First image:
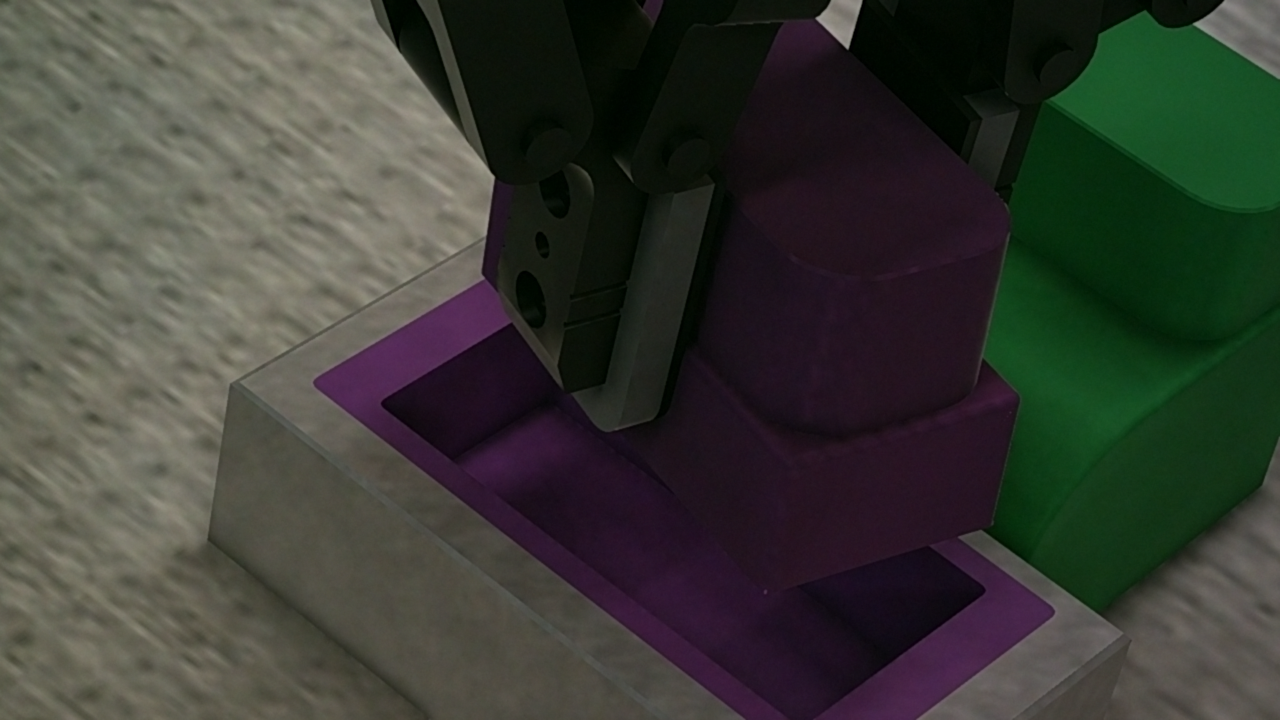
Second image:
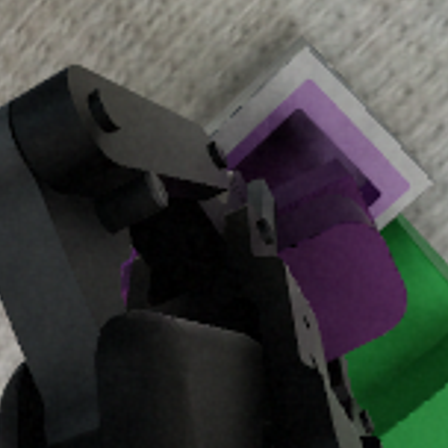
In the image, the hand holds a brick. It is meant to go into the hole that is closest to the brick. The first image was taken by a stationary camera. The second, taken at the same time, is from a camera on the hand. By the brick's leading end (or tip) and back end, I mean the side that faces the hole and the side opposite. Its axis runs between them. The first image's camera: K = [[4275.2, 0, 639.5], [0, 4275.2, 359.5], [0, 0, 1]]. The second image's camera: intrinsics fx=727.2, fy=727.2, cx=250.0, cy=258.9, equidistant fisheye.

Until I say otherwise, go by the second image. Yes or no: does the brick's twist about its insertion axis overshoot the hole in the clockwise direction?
Yes

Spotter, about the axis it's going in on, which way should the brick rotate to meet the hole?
Counterclockwise

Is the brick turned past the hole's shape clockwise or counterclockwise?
clockwise

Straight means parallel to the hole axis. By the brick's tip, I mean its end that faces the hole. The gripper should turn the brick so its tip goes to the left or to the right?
So the tip goes to the right.

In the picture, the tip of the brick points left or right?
left

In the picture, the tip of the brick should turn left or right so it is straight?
right

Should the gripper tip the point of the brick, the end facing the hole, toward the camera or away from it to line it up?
Toward the camera

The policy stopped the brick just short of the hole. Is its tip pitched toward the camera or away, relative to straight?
Its tip is pitched away from the camera.

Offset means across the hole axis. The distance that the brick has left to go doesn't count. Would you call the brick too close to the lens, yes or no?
No

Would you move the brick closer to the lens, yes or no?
Yes
